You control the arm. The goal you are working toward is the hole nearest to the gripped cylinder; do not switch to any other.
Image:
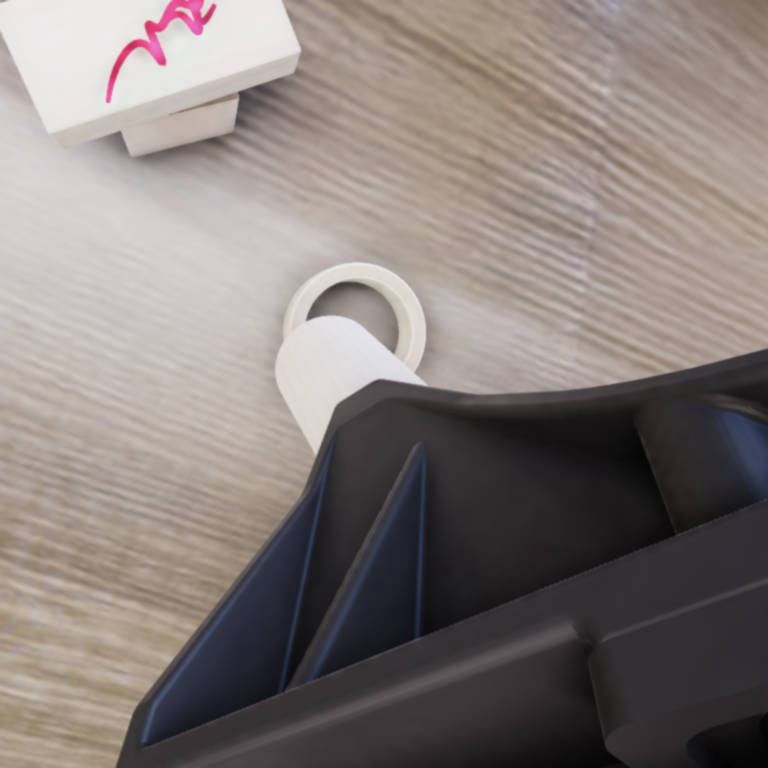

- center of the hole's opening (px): [359, 333]
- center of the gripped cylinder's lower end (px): [327, 367]
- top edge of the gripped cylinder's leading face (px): [331, 315]
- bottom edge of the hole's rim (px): [359, 389]
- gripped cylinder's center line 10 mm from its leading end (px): [337, 379]
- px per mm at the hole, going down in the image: 3.4
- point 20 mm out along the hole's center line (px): [375, 334]
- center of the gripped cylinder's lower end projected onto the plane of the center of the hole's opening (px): [322, 365]
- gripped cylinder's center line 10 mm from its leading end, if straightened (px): [334, 369]
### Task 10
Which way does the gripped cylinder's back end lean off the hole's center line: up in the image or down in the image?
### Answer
down
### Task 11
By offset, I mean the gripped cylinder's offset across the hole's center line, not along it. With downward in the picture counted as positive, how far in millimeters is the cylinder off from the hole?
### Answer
+9.3 mm
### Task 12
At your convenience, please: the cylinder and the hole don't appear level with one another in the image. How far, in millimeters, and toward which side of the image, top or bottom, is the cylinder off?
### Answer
Toward the bottom, 9.3 mm
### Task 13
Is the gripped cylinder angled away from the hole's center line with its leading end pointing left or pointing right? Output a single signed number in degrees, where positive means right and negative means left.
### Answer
-5
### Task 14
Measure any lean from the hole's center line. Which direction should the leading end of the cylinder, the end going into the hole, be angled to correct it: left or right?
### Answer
right
